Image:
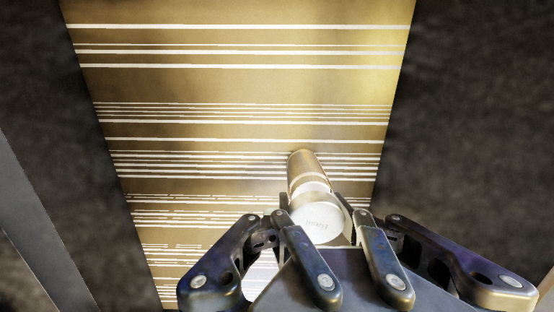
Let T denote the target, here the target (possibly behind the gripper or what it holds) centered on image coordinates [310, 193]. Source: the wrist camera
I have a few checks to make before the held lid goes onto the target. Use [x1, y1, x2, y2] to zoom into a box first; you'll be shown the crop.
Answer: [270, 160, 370, 260]
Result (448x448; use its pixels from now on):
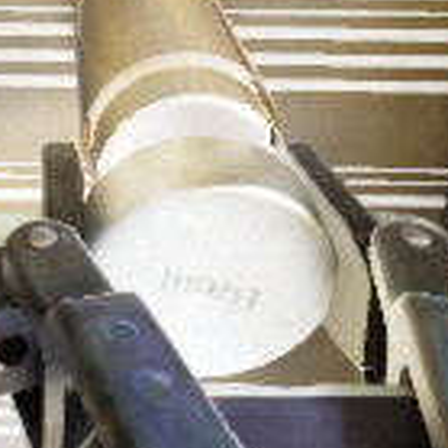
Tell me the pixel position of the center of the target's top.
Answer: (182, 148)
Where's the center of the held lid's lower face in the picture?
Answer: (194, 232)
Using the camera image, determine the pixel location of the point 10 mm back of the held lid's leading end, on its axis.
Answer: (204, 273)
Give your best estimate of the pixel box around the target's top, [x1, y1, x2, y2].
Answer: [84, 59, 280, 229]
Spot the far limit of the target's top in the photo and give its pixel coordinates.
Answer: (204, 226)
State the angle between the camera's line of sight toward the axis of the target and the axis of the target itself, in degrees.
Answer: 34°
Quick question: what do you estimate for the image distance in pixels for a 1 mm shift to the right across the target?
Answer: 4.6
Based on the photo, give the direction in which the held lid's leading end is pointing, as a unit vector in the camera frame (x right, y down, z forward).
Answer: [0.00, -0.42, 0.91]
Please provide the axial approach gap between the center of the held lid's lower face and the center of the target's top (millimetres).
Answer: 27.0 mm
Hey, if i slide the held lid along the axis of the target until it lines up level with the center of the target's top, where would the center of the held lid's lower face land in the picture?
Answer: (172, 151)
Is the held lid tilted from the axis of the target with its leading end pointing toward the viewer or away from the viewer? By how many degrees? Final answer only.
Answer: toward, 5°
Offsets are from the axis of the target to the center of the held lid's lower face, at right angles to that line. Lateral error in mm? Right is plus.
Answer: -2.4 mm
